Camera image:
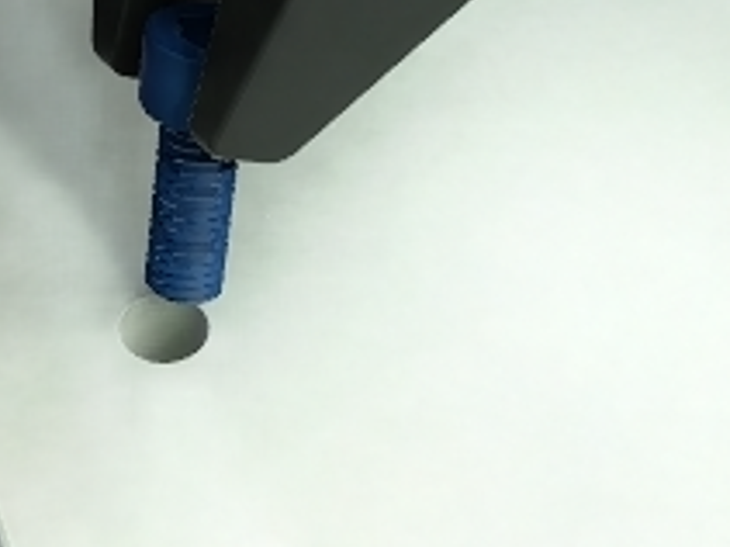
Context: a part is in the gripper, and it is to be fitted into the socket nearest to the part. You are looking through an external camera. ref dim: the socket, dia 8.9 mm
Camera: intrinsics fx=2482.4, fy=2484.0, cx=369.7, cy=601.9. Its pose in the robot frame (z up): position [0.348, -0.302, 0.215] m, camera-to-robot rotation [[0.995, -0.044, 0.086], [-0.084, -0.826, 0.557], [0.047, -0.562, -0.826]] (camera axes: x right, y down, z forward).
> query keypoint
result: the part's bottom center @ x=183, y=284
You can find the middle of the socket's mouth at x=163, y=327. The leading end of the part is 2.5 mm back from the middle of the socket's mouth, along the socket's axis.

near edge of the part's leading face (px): x=185, y=306
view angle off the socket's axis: 41°
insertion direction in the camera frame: [-0.05, 0.56, 0.83]
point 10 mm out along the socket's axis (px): x=161, y=261
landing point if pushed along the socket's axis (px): x=183, y=300

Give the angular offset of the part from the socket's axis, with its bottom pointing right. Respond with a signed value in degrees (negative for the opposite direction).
-7

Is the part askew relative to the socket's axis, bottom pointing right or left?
left

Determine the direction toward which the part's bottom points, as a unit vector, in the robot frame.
[-0.12, -0.28, -0.95]

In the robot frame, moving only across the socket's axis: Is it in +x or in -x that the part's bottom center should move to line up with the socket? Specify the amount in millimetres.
2.2 mm -x

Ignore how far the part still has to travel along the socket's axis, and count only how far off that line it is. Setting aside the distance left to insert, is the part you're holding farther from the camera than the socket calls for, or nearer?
Farther

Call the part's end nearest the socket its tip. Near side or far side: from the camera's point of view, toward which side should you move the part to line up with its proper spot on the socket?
Near side

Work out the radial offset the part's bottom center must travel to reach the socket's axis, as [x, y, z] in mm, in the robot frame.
[-2.2, -3.6, 0.0]

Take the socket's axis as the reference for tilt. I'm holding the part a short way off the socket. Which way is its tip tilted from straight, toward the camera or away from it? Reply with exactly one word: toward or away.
toward
